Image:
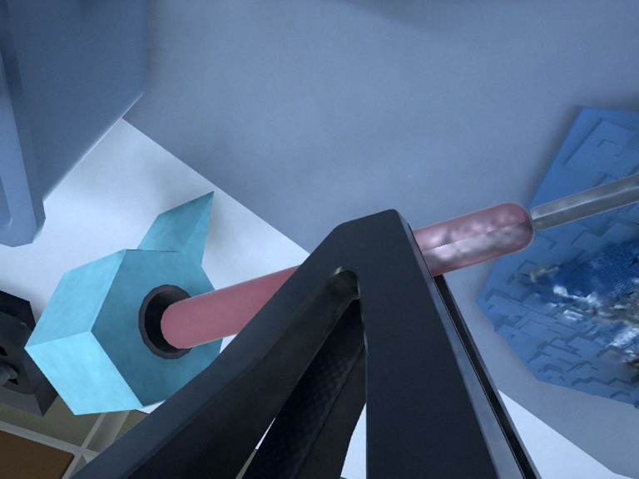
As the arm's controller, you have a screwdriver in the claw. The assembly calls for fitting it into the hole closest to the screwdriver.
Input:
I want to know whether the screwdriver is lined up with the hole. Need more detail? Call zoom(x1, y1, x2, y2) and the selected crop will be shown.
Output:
zoom(100, 240, 280, 420)
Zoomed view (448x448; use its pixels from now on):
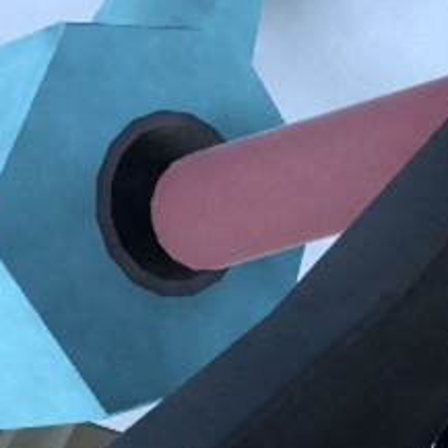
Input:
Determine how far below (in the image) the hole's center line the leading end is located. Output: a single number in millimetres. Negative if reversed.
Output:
1.7
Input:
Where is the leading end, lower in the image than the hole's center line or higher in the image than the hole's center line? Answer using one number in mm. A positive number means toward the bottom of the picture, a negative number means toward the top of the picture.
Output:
1.7
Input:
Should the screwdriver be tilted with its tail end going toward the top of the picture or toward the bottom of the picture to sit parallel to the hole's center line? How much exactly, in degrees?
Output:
Down, 3.1 degrees
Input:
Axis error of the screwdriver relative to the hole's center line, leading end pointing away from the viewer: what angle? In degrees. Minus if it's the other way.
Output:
0.1
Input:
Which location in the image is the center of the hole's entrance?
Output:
[177, 201]
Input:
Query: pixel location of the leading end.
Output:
[187, 216]
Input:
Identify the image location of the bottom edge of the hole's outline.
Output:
[191, 279]
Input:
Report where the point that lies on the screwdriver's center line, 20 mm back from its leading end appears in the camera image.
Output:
[330, 171]
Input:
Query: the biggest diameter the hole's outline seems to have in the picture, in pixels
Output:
155 px
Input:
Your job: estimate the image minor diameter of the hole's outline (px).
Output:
125 px
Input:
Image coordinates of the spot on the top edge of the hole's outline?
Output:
[163, 124]
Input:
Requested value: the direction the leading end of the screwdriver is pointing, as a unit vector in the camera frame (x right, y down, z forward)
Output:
[-0.82, 0.30, 0.48]
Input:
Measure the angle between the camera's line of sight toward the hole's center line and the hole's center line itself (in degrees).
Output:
39.8 degrees
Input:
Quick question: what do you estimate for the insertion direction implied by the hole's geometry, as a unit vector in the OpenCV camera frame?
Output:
[-0.84, 0.25, 0.49]
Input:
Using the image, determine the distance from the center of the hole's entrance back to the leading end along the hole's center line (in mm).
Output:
1.4 mm
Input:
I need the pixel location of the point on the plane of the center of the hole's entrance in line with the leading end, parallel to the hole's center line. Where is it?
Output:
[178, 218]
